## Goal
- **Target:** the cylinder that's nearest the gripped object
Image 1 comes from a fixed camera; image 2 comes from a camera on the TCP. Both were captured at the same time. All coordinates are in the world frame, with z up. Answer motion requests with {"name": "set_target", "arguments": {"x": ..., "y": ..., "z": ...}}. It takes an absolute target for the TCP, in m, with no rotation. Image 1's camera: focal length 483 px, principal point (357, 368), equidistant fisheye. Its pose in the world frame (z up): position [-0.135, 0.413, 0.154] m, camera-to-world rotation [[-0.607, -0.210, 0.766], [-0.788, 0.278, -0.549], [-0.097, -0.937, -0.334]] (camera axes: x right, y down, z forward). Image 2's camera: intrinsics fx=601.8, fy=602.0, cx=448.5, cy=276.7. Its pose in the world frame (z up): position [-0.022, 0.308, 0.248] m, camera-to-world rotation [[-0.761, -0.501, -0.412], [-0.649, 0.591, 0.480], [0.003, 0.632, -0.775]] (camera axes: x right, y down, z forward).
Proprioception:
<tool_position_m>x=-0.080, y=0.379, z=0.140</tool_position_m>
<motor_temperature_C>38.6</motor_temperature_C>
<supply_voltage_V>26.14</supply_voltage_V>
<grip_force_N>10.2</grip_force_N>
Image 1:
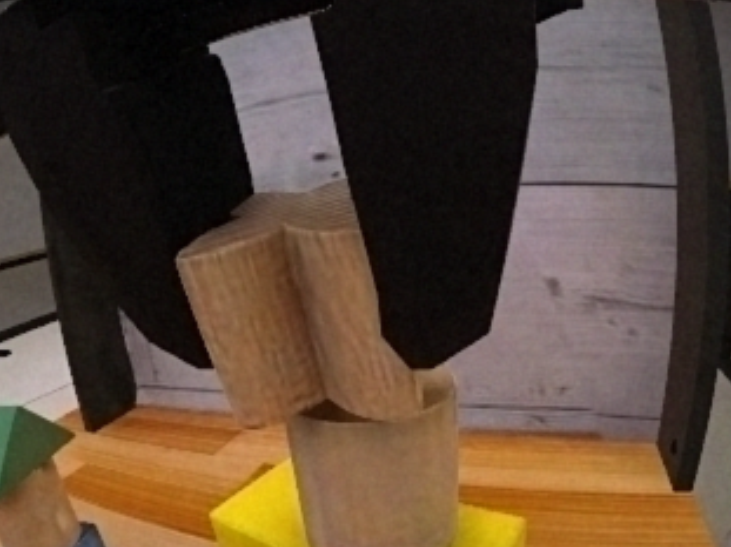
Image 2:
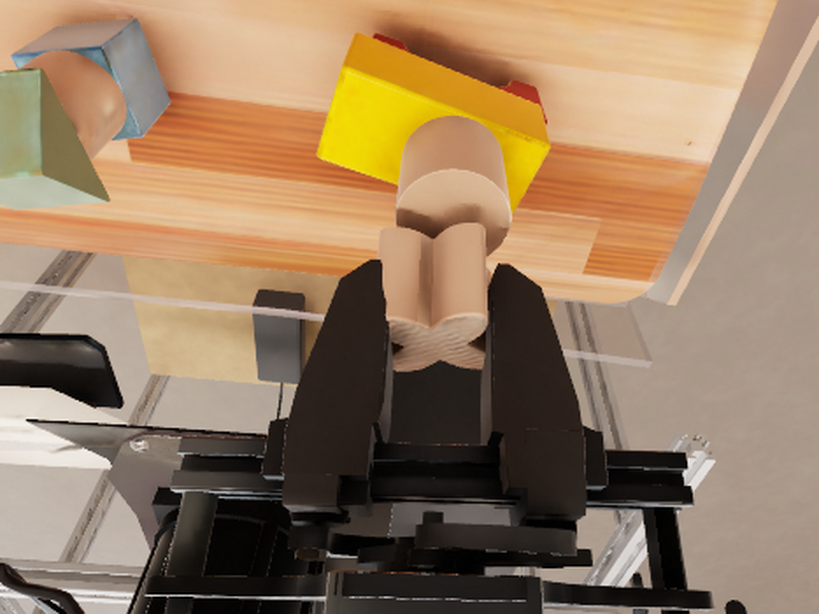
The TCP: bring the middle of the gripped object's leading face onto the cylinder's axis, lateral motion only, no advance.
{"name": "set_target", "arguments": {"x": -0.078, "y": 0.371, "z": 0.140}}

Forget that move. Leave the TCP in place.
{"name": "set_target", "arguments": {"x": -0.080, "y": 0.379, "z": 0.140}}
